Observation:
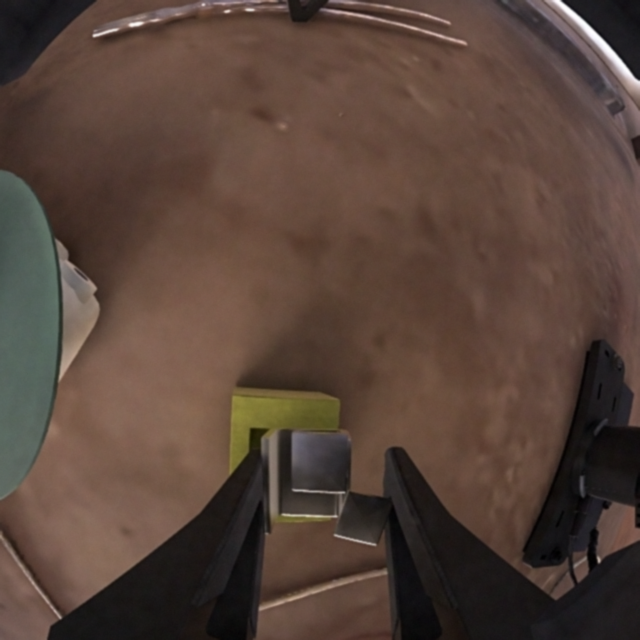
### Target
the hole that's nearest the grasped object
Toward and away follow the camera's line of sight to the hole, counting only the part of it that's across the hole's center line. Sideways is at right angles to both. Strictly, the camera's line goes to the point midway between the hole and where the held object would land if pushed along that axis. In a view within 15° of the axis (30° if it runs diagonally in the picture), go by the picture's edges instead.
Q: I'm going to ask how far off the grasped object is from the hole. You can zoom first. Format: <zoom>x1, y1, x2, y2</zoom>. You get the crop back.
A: <zoom>260, 370, 430, 540</zoom>
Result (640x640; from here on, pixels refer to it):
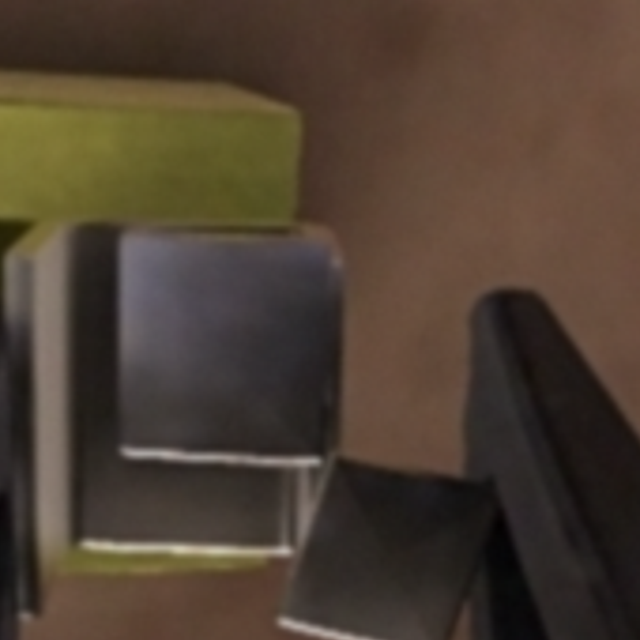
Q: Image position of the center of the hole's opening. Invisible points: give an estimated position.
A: (89, 377)
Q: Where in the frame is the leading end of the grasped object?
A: (184, 387)
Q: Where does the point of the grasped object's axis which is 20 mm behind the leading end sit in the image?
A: (170, 463)
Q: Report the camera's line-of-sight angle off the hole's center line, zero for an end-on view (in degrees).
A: 21°
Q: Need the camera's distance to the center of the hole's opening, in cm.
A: 12.7 cm
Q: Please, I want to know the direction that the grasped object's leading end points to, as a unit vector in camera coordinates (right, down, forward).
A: [0.02, 0.17, 0.98]
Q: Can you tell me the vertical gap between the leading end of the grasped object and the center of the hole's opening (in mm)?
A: 14 mm
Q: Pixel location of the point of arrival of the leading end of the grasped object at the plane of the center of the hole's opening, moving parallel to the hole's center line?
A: (155, 343)
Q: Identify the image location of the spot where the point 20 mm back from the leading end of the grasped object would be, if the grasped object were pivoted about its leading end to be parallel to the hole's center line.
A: (242, 471)
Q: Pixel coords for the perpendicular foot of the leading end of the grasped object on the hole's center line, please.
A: (111, 425)
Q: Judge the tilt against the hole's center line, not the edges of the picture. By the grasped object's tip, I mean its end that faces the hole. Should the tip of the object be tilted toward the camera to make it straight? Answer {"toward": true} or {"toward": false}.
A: {"toward": true}
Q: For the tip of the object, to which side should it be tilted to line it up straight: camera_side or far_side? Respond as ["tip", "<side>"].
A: ["tip", "camera_side"]
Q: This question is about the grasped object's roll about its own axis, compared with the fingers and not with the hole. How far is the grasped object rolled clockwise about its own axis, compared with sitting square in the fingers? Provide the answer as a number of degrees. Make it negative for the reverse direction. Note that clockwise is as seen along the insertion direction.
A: 0
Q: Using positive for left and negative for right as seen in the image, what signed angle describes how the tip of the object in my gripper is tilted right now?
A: -13°
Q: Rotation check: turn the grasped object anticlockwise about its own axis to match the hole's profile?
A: no
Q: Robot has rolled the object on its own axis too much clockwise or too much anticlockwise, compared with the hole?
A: anticlockwise
